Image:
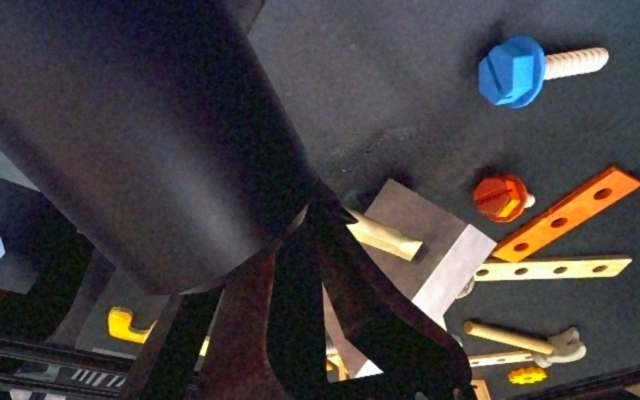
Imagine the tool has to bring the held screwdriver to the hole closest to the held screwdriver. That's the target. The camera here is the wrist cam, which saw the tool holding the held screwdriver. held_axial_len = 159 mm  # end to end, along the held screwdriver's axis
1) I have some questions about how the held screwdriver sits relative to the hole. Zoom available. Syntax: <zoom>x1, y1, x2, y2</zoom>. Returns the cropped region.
<zoom>360, 160, 500, 300</zoom>
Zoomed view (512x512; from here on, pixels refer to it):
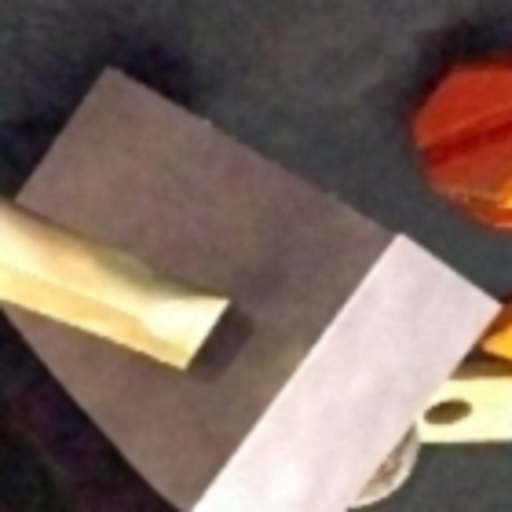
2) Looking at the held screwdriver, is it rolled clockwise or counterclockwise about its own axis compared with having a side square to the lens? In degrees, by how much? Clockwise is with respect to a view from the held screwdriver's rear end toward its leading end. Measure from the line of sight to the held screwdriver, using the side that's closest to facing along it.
13° clockwise
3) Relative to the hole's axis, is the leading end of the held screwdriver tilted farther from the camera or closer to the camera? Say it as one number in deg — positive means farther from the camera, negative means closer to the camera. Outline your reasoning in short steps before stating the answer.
Leading end at (200, 329)
30 mm back along its center line: (72, 276)
If it were straight, that would be at (53, 244)
The difference has a component of 28.5 px closer to the camera
At about 4.88 px/mm, that's 28.5 / 4.88 = 5.8 mm
Its rear end leans asin(5.8 / 30) = 11° that way, so its leading end points farther from the camera
Final answer: 11
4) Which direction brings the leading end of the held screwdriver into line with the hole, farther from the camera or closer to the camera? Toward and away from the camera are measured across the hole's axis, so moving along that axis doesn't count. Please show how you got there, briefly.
Leading end at (200, 329), hole at (212, 337)
Gap along the axis ≈ 10.5 mm
Pushed straight in, it lands at (246, 356)
Its miss has a component of 39.0 px closer to the camera
Scale that way ≈ 5.14 px/mm
Offset = 39.0 / 5.14 = 7.6 mm
Final answer: Farther
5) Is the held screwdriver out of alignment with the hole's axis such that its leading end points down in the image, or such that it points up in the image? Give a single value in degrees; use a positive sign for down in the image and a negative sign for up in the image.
-5
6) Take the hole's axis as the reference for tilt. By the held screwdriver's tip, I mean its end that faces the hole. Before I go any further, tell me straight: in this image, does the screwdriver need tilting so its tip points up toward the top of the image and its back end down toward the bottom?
No
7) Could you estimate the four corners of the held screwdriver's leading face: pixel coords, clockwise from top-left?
(216, 287), (233, 300), (185, 372), (169, 358)
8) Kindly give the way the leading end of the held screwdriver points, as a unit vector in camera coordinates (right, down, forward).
[0.72, 0.32, 0.62]
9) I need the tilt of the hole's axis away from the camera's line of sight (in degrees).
44
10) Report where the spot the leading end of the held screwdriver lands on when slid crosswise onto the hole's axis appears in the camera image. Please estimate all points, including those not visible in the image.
(167, 311)
